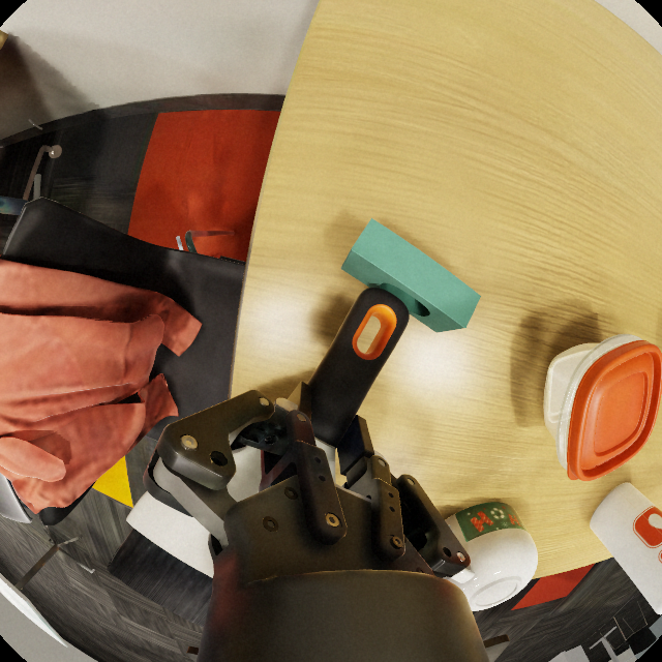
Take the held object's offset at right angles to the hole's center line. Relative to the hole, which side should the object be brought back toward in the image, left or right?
Right
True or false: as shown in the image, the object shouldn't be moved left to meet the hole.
True
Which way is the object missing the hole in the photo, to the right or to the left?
It's missing it to the left.
